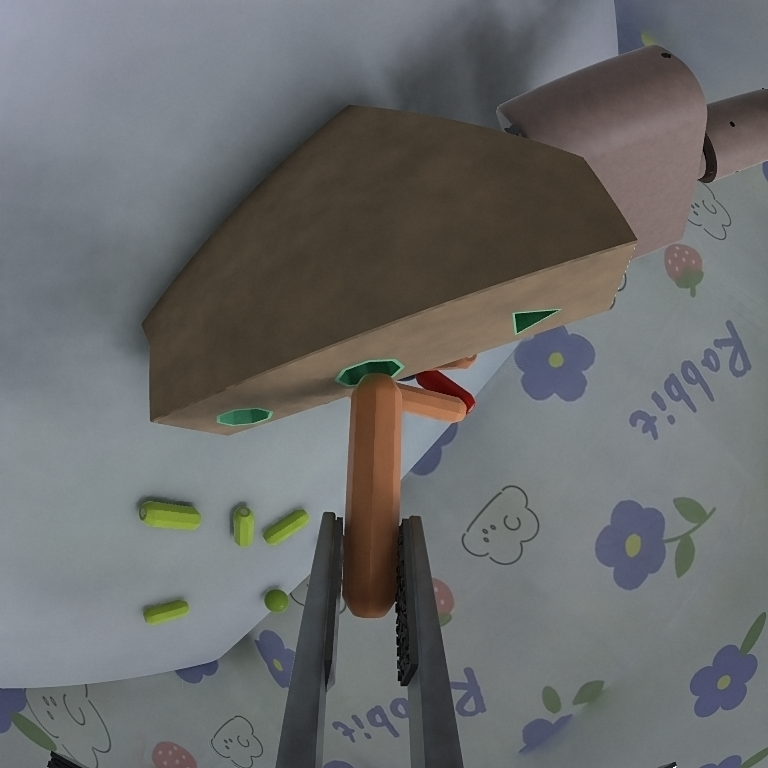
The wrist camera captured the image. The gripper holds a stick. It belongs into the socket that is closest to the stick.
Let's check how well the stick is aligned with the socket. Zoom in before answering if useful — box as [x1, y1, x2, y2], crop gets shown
[260, 320, 470, 530]
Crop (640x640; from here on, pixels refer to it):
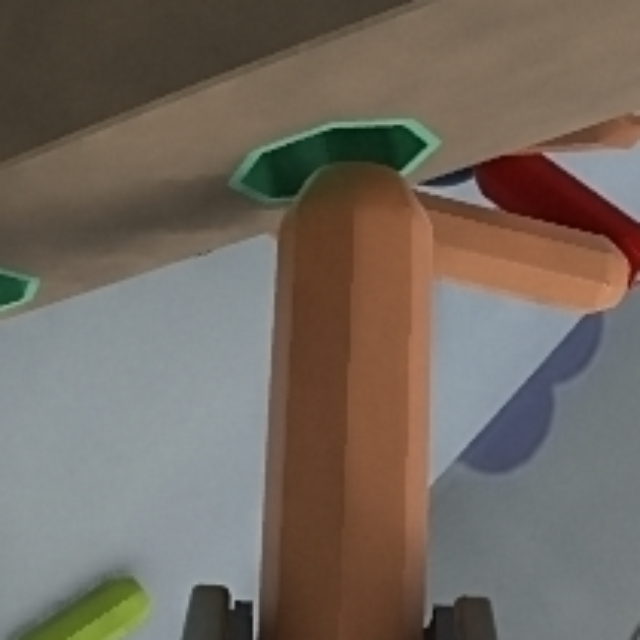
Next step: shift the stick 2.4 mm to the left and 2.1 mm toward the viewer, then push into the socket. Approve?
Not yet. Tilt the stick's back end 14° to the right and 3° away from the viewer, pivoting on its leading end. Then make that move, and push it straight in.
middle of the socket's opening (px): (334, 163)
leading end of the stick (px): (357, 177)
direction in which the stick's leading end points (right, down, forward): [0.03, -0.94, 0.35]
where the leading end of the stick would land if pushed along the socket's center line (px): (355, 164)
